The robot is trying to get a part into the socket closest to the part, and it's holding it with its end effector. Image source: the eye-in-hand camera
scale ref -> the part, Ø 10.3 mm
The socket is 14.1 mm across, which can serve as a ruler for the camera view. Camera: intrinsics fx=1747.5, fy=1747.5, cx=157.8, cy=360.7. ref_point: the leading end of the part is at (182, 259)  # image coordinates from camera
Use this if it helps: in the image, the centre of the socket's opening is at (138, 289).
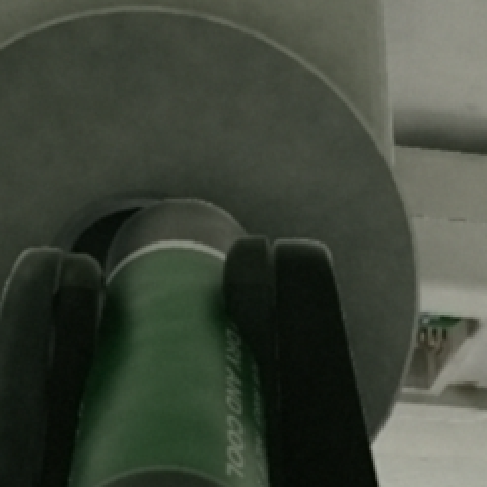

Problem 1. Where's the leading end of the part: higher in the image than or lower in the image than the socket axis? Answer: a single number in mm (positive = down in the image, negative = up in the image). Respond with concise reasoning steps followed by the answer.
Leading end at (182, 259), socket at (138, 289)
Gap along the axis ≈ 16.4 mm
Pushed straight in, it lands at (184, 265)
Its miss has a component of 23.6 px up in the image
Scale that way ≈ 12.88 px/mm
Offset = 23.6 / 12.88 = 1.8 mm
Answer: -1.8

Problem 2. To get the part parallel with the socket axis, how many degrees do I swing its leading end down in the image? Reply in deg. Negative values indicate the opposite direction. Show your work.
Leading end at (182, 259)
30 mm back along its center line: (169, 468)
If it were straight, that would be at (176, 243)
The difference has a component of 227.0 px down in the image
At about 19.24 px/mm, that's 227.0 / 19.24 = 11.8 mm
Its back end leans asin(11.8 / 30) = 23° that way, so its leading end points up in the image
Answer: 23

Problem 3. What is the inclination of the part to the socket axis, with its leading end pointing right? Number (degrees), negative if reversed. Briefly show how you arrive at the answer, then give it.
Leading end at (182, 259)
30 mm back along its center line: (169, 468)
If it were straight, that would be at (176, 243)
The difference has a component of 7.3 px left
At about 19.25 px/mm, that's 7.3 / 19.25 = 0.4 mm
Its back end leans asin(0.4 / 30) = 1° that way, so its leading end points right
Answer: 1

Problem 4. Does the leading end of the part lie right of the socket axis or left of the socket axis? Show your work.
Leading end at (182, 259), socket at (138, 289)
Gap along the axis ≈ 16.4 mm
Pushed straight in, it lands at (184, 265)
Its miss has a component of 45.9 px right
Scale that way ≈ 12.86 px/mm
Offset = 45.9 / 12.86 = 3.6 mm
Answer: right

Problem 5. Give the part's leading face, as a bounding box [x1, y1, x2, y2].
[111, 192, 253, 324]

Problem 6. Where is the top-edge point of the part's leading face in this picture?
(181, 191)

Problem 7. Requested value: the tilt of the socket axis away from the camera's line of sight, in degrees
2

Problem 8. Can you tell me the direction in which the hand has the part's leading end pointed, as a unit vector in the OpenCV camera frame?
[0.03, -0.42, 0.91]

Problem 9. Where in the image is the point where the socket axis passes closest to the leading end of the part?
(129, 286)
